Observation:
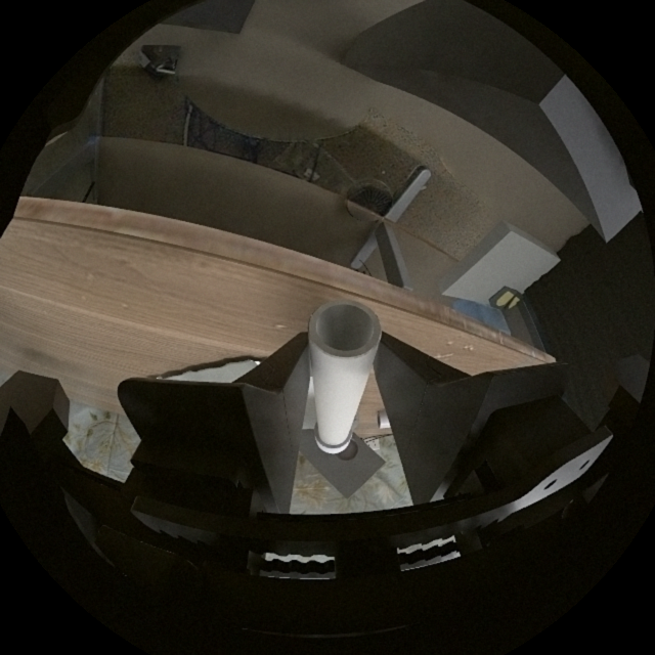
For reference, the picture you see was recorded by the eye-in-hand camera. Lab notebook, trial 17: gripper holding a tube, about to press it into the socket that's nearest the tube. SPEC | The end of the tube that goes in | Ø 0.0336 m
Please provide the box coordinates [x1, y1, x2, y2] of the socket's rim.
[334, 437, 358, 460]
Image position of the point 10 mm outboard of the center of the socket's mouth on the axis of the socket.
(345, 448)
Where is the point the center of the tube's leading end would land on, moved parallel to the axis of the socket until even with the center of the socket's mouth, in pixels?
(339, 446)
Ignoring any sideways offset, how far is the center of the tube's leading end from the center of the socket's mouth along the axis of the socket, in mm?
Hard to tell from nearly end-on: about 114 to 153 mm. A look from the side would help.
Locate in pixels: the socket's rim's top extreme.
(345, 437)
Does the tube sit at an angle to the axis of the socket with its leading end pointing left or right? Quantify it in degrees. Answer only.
6° left
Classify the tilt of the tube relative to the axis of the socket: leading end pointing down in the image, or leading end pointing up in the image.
down
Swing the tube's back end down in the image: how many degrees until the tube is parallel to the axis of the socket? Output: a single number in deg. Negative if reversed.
5
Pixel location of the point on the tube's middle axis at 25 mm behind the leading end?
(333, 431)
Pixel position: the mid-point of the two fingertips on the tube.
(337, 342)
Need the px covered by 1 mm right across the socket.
0.7
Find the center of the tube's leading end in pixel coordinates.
(332, 437)
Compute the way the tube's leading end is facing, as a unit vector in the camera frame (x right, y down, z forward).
[0.00, 0.59, 0.80]
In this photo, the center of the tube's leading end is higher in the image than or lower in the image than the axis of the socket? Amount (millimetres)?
3.8 mm higher
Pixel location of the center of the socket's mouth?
(346, 448)
